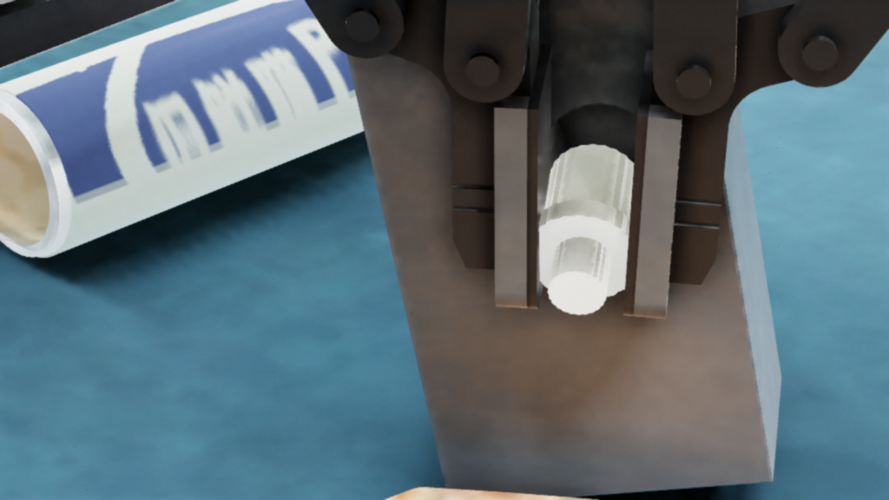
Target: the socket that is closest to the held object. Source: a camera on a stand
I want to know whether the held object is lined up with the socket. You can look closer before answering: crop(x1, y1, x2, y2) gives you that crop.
crop(420, 50, 740, 370)
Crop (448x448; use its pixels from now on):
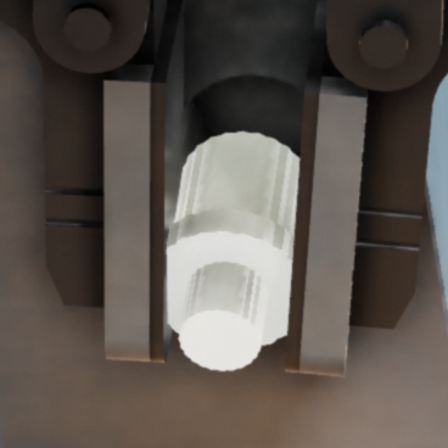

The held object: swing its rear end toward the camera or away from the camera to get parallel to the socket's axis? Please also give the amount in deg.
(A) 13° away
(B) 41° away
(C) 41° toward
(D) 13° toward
D

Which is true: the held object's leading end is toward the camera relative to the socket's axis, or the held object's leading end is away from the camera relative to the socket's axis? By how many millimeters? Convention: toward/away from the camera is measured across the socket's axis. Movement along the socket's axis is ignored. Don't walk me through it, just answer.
Away, 2 mm

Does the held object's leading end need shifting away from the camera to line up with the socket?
No

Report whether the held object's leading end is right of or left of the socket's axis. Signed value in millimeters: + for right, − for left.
0

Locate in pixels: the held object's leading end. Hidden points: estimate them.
[246, 177]

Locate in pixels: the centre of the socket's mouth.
[254, 148]

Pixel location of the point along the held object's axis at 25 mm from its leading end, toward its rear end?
[222, 322]

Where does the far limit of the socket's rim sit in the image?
[237, 218]

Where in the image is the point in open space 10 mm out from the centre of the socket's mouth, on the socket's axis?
[245, 187]

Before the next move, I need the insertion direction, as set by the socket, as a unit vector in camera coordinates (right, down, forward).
[0.16, -0.47, 0.87]

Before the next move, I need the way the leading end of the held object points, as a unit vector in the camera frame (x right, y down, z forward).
[0.15, -0.66, 0.73]

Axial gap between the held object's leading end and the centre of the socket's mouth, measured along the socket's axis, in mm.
4 mm

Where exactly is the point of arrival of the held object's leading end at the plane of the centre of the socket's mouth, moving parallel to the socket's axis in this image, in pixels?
[249, 163]

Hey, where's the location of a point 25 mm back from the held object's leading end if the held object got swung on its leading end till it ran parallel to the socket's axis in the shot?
[221, 280]

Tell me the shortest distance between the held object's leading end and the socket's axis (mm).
2 mm
